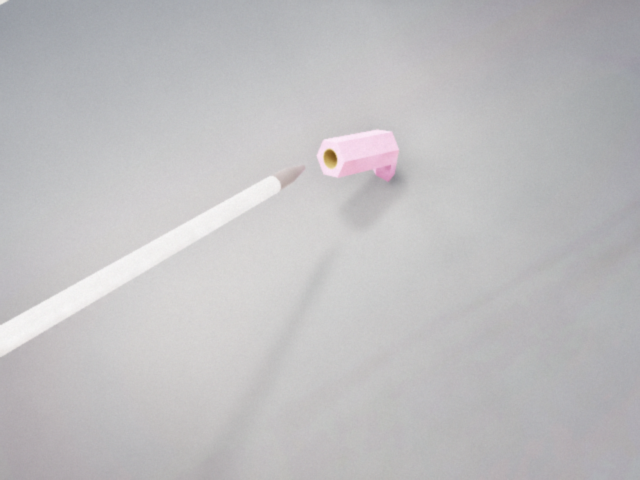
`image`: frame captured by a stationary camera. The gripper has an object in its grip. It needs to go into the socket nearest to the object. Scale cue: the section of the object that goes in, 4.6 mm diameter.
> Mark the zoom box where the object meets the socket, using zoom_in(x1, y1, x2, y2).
zoom_in(180, 60, 380, 260)
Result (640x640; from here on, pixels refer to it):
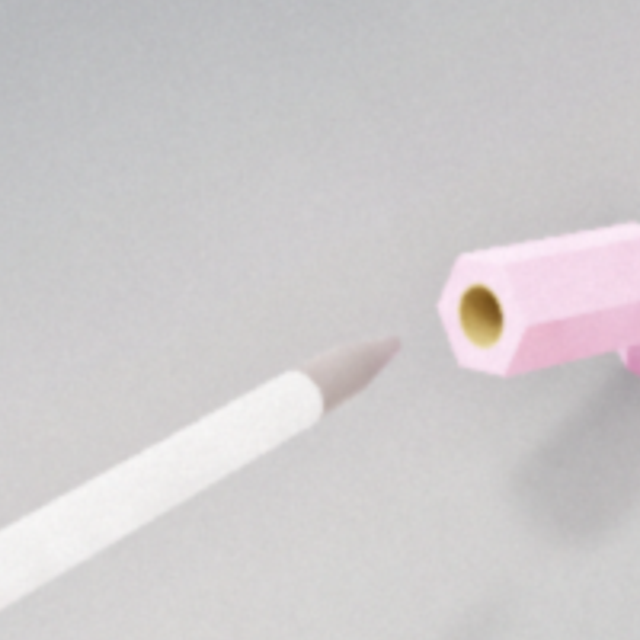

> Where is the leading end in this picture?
(397, 341)

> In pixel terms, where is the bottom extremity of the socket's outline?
(487, 346)

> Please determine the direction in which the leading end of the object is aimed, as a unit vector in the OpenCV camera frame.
[0.56, -0.42, 0.72]

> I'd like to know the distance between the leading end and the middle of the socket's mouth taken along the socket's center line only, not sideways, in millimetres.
12

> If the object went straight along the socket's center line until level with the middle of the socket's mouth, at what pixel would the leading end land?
(494, 320)

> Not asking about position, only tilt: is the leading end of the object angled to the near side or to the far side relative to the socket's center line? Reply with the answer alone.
far side

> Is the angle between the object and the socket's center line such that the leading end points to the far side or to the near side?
far side

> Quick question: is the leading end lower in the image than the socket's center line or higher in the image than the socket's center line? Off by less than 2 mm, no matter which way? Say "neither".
neither

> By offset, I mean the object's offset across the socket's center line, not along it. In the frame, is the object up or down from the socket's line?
It's down from the line in the frame.

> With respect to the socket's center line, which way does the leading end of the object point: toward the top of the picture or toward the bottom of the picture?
up

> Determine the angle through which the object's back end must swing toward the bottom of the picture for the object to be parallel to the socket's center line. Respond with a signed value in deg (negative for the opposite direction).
-11

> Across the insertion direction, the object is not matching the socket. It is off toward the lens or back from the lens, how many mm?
Toward the lens, 2 mm.

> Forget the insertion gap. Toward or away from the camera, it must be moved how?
Away from the camera
